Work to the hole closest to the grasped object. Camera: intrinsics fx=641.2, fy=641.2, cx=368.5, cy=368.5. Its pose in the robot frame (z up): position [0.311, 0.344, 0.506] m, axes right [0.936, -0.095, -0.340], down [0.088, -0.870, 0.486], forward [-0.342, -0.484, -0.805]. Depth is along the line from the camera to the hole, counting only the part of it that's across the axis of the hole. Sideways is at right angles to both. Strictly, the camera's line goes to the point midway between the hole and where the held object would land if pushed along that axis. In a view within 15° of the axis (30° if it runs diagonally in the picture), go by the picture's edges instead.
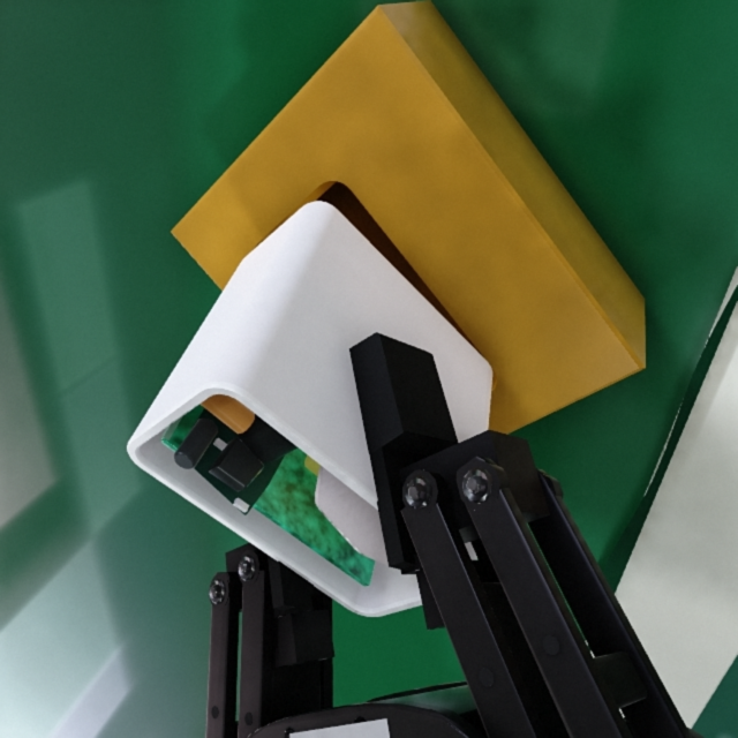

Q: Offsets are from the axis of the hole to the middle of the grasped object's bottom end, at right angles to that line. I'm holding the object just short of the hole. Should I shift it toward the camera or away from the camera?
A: I should shift it away from the camera.
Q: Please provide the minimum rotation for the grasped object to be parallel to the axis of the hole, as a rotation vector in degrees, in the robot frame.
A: [-12, -7, 0]
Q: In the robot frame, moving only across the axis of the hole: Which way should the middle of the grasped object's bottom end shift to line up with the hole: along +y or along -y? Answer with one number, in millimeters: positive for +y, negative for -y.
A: -3.1
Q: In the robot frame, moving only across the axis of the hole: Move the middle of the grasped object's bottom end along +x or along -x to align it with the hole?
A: -x
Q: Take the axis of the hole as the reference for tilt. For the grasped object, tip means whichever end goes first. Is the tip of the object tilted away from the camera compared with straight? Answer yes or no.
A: no
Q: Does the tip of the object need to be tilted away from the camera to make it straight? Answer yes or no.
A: yes
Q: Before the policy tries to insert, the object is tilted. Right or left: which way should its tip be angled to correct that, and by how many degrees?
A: Right, 13 degrees
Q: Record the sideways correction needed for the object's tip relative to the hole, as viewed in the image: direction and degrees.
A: Right, 13°
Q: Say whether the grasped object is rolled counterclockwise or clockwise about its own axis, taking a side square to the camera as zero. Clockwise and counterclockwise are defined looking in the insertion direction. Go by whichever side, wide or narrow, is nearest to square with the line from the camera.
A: clockwise
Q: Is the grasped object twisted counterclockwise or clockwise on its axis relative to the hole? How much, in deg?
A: 1 degree clockwise
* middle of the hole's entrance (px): [372, 318]
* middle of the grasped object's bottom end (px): [370, 319]
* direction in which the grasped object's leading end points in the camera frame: [0.20, -0.66, 0.72]
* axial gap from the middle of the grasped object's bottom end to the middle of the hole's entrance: 7.1 mm
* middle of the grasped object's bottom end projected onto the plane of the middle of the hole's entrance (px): [380, 307]
